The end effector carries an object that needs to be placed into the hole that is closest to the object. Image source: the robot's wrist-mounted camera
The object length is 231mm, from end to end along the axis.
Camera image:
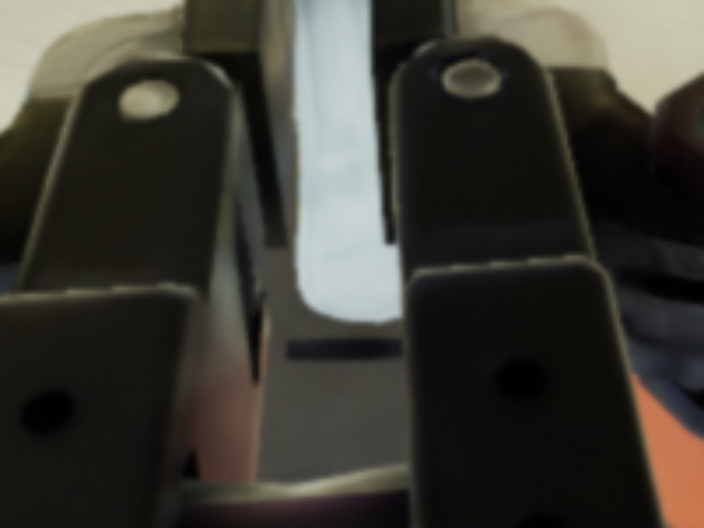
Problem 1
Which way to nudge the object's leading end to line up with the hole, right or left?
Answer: Left
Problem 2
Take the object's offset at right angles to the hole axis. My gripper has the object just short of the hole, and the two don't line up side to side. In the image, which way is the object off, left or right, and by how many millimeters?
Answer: Right, 3.0 mm
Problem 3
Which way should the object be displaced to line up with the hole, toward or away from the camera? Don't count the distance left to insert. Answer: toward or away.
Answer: away
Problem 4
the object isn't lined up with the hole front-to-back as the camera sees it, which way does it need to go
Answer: back, away from the camera
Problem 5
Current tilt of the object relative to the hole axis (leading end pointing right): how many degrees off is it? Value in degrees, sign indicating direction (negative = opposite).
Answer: 10.2
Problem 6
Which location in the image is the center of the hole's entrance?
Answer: (349, 349)
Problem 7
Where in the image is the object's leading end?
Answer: (377, 314)
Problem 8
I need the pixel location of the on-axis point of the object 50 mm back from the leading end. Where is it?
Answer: (353, 111)
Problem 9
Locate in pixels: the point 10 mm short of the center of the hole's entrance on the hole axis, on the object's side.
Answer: (355, 323)
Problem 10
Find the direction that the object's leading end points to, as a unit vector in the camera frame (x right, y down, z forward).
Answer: [0.01, 0.69, 0.73]
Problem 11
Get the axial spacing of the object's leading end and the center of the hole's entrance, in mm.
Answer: 30.1 mm
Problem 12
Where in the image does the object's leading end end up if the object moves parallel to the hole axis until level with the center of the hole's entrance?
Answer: (357, 394)
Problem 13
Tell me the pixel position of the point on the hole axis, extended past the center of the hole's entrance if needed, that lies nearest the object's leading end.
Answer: (368, 265)
